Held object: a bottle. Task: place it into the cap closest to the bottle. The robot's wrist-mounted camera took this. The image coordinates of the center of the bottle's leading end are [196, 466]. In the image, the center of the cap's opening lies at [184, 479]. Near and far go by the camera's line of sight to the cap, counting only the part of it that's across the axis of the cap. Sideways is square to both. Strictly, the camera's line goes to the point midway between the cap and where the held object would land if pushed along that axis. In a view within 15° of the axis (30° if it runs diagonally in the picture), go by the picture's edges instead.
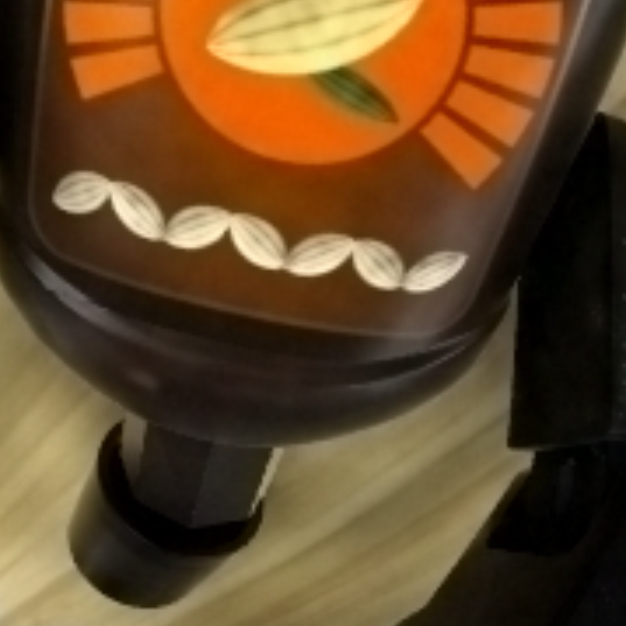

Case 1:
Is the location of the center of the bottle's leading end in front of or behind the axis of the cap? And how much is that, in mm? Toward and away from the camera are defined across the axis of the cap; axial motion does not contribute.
Behind, 0.2 mm
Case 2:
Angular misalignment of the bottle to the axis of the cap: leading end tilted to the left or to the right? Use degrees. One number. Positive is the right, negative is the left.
13.7
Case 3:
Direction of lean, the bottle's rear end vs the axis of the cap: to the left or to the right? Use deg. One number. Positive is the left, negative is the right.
13.7
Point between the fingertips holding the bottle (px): [302, 26]
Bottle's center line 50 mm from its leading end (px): [259, 214]
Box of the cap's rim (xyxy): [109, 418, 254, 547]
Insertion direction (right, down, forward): [-0.45, 0.78, 0.43]
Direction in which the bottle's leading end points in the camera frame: [-0.21, 0.86, 0.46]
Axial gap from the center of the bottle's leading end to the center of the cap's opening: 4.3 mm
